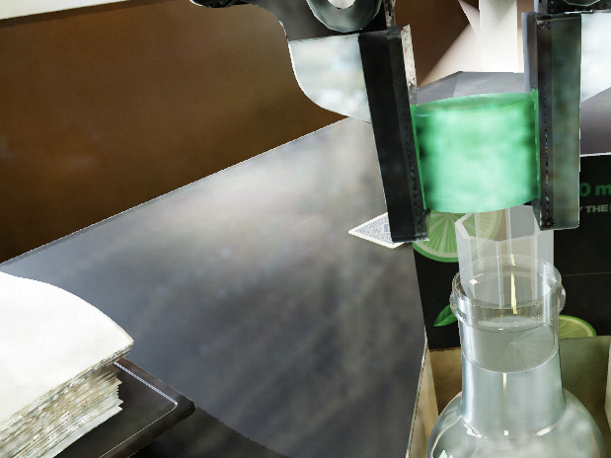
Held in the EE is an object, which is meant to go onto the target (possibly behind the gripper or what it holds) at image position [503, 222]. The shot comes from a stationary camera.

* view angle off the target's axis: 65.6°
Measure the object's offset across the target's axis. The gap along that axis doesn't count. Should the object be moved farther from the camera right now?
No
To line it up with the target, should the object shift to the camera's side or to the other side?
the camera's side
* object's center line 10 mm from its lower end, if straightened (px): (477, 147)
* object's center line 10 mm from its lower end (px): (476, 146)
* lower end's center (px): (481, 195)
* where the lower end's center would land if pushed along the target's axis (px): (482, 215)
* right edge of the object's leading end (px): (541, 189)
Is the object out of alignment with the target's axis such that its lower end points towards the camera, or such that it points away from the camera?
towards
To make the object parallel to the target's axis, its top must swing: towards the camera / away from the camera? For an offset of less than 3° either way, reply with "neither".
towards
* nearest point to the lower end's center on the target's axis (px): (502, 201)
